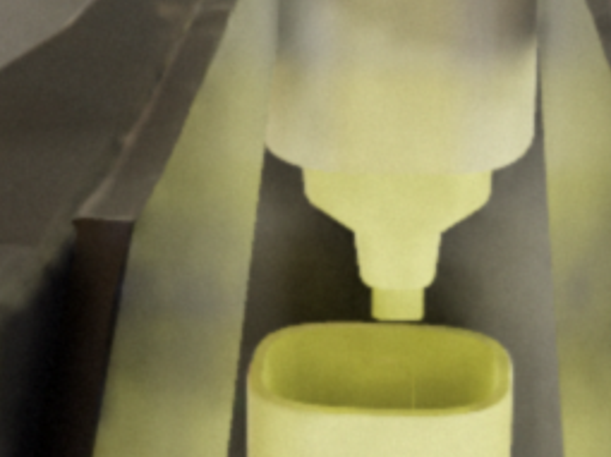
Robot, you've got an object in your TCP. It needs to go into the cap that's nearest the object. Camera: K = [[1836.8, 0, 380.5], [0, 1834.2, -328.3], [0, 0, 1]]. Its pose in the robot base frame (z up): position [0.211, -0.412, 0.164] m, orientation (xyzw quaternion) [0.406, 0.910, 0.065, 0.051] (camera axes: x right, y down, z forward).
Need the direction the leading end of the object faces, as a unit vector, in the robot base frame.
[0.72, 0.64, -0.27]

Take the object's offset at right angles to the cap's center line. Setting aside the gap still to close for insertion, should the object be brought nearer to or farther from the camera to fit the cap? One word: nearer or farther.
nearer

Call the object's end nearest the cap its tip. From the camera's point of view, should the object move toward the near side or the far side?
Toward the near side.

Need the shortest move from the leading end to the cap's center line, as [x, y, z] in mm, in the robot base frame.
[0.9, -1.0, 4.3]

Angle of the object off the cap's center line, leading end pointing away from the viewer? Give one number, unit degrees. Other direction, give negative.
16

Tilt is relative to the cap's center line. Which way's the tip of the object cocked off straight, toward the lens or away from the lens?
Away

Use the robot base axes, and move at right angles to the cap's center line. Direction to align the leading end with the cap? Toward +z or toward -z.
+z

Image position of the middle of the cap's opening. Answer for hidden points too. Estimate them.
[380, 367]

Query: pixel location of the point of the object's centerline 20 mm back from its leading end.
[397, 142]

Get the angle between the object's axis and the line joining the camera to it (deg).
46

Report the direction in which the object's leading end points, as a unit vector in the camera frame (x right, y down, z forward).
[0.00, 0.91, 0.42]

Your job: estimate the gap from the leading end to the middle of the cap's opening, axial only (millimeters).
2.7

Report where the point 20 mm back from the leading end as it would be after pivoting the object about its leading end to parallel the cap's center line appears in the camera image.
[400, 109]

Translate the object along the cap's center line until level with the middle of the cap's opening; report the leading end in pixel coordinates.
[397, 343]

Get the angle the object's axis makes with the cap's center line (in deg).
16
